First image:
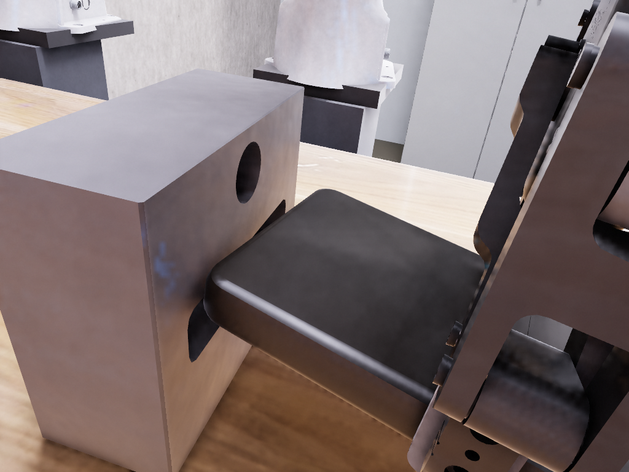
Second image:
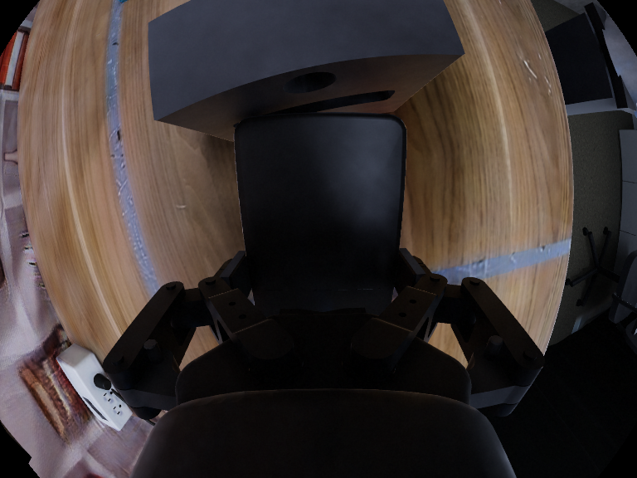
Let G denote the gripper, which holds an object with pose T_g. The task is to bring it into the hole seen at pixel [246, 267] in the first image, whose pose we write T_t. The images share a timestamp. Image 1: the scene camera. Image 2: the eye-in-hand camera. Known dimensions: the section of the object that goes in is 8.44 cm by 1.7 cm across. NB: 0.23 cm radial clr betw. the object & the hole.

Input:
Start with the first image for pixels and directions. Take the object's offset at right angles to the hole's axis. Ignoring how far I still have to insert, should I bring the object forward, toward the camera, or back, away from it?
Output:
I should bring it back.
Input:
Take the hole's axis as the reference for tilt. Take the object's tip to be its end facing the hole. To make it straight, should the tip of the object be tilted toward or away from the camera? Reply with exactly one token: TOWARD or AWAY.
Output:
TOWARD
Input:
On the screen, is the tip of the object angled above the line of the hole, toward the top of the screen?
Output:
Yes
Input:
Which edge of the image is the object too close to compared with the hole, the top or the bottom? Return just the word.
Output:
top
